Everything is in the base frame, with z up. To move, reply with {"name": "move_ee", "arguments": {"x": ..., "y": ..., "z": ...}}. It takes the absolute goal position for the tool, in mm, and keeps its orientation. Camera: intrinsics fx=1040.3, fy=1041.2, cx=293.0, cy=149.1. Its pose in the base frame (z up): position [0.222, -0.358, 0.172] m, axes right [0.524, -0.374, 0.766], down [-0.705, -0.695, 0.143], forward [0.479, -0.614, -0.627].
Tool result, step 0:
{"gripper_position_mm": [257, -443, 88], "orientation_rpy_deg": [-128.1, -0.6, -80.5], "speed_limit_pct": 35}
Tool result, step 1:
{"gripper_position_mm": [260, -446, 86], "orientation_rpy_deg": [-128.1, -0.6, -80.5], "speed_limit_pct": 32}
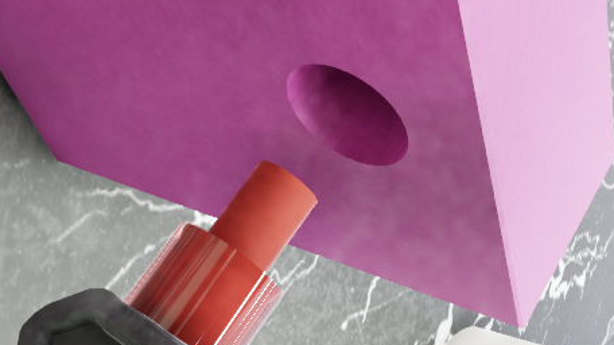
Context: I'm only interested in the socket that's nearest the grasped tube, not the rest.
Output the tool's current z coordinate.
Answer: 86 mm
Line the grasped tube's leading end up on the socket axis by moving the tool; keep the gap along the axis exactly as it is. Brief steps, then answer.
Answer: Now at [260, -446, 86]
Move by [0, -3, -2]
x: 260 + 0 = 260
y: -446 - 3 = -449
z: 86 - 2 = 84
Final answer: {"name": "move_ee", "arguments": {"x": 260, "y": -449, "z": 84}}
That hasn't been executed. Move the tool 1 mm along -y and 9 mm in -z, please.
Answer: {"name": "move_ee", "arguments": {"x": 260, "y": -447, "z": 77}}
